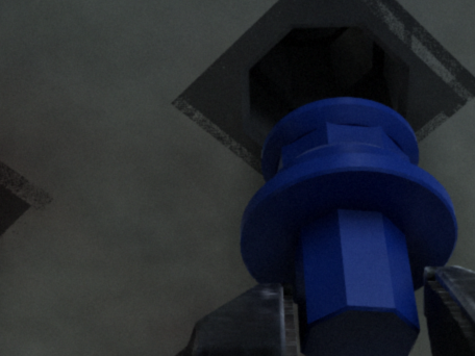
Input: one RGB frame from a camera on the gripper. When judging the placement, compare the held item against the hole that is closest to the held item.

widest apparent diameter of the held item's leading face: 147 px
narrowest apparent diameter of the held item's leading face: 106 px
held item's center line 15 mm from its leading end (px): (348, 242)

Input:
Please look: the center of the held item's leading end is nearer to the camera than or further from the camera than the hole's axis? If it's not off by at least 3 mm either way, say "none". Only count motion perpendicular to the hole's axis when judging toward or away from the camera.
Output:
none

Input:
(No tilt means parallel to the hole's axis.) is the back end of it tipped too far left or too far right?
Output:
left
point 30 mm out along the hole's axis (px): (348, 245)
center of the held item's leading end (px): (338, 144)
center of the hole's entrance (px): (324, 97)

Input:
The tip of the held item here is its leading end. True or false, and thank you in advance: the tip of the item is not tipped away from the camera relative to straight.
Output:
True

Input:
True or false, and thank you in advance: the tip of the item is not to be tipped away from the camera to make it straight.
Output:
False
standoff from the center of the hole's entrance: 10.7 mm

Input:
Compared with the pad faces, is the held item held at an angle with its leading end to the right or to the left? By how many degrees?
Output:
1° left
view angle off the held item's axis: 44°

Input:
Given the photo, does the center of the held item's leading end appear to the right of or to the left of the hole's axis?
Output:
right

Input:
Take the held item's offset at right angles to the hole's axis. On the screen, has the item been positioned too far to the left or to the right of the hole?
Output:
It has been positioned too far to the right.
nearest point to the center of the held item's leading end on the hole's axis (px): (331, 143)
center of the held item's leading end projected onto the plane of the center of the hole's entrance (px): (330, 98)
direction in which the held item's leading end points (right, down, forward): [-0.05, -0.72, 0.69]
